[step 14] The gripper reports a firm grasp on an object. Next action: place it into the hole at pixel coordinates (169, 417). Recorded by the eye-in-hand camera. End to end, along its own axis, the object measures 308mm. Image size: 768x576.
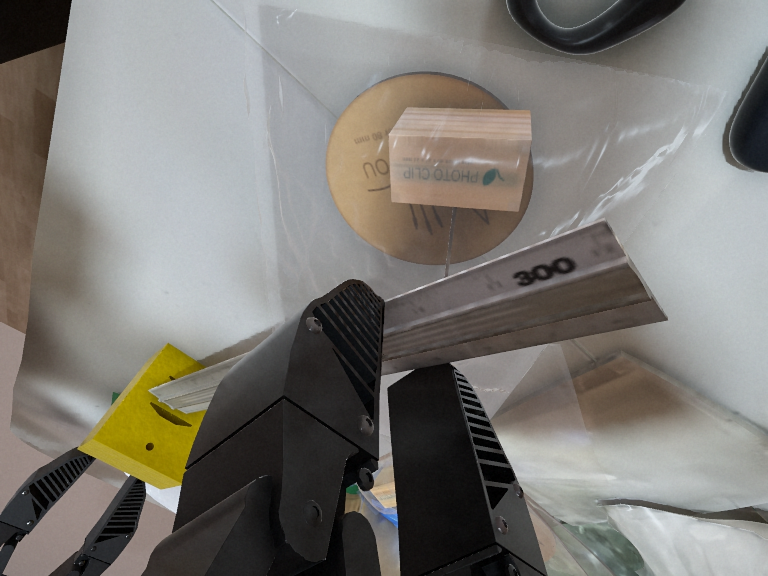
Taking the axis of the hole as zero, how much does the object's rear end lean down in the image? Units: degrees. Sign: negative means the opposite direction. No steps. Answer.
5

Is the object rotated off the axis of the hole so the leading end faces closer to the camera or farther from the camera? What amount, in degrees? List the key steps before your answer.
Leading end at (167, 403)
50 mm back along its center line: (191, 396)
If it were straight, that would be at (194, 387)
The difference has a component of 6.4 px closer to the camera
At about 1.63 px/mm, that's 6.4 / 1.63 = 3.9 mm
Its rear end leans asin(3.9 / 50) = 4° that way, so its leading end points farther from the camera
=> farther, 4°

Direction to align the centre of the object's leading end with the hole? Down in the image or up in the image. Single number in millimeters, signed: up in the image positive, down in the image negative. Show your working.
Leading end at (167, 403), hole at (169, 417)
Gap along the axis ≈ 2.1 mm
Pushed straight in, it lands at (165, 403)
Its miss has a component of 13.4 px up in the image
Scale that way ≈ 1.38 px/mm
Offset = 13.4 / 1.38 = 9.7 mm
=> -9.7

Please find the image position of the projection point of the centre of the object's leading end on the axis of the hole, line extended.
(170, 416)
